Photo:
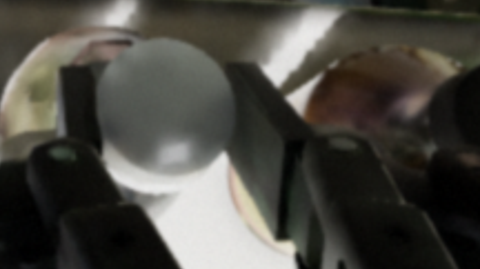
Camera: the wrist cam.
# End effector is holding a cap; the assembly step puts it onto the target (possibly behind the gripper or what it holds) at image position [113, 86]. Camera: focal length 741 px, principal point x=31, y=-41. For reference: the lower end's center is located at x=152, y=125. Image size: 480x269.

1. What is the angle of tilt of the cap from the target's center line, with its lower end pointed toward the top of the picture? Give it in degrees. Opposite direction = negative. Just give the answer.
-4

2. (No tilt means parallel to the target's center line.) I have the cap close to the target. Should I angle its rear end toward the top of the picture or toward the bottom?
Bottom
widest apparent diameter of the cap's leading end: 136 px
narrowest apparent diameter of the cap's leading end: 126 px
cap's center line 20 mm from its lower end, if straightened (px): x=164, y=111
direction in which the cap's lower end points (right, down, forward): [-0.02, 0.43, 0.90]

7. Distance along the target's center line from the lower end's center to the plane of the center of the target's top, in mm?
Can't tell exactly from nearly end-on: probably 3 to 22 mm. A side view would help.
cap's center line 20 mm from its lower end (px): x=168, y=104
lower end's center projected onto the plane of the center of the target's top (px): x=149, y=130

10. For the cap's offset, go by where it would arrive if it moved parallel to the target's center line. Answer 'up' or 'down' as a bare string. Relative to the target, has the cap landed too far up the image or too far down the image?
down

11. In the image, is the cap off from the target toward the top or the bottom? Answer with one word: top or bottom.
bottom
